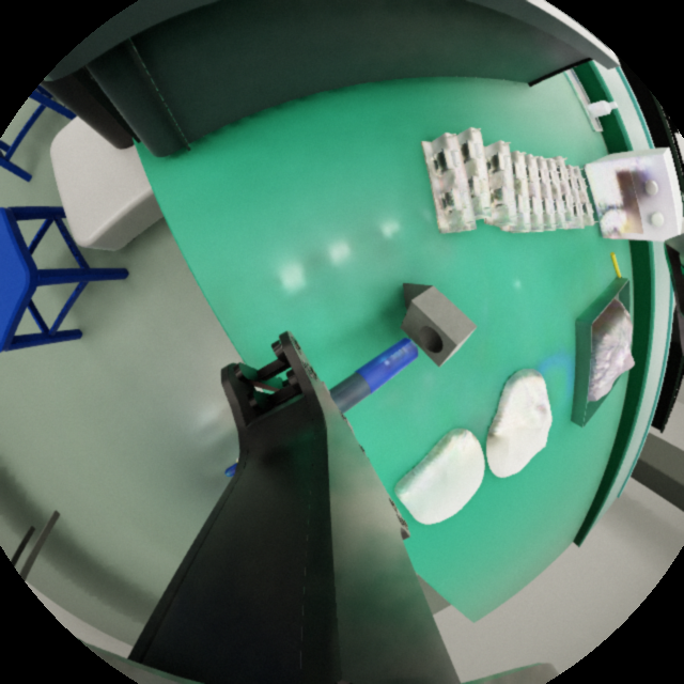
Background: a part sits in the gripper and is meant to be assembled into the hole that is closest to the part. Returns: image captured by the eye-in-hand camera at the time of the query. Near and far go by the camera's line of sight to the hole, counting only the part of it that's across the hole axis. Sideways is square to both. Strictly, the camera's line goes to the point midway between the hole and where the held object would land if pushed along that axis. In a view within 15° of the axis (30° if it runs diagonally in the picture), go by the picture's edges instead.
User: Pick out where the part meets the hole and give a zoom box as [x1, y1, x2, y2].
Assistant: [350, 280, 480, 410]
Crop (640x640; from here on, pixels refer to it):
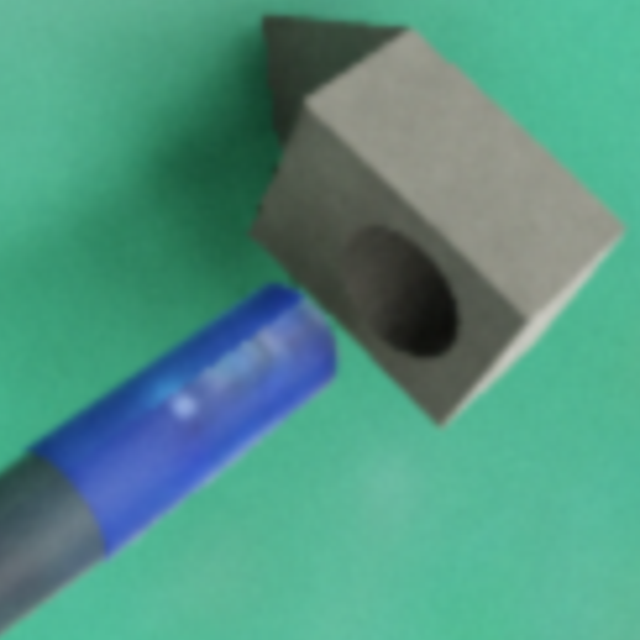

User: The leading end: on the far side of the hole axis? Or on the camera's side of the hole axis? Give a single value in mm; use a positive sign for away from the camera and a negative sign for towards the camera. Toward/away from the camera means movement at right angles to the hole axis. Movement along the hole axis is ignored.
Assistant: 10.5

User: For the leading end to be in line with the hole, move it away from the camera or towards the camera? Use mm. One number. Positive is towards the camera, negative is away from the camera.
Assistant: 10.5

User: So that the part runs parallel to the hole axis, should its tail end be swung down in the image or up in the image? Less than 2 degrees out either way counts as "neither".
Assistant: neither

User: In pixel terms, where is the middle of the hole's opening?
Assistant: (397, 292)

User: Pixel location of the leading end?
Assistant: (299, 330)

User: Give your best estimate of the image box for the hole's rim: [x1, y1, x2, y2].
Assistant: [339, 225, 458, 358]

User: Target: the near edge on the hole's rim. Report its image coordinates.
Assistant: (435, 263)

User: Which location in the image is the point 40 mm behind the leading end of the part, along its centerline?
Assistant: (77, 495)

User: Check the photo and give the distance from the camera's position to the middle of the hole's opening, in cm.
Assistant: 18.2 cm

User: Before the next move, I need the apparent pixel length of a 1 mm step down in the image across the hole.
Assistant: 7.5

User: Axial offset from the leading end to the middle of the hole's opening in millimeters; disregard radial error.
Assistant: 9.4 mm

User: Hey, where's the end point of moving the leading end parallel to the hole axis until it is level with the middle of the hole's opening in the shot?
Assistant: (343, 295)

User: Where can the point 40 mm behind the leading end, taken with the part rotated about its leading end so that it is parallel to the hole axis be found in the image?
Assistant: (82, 497)
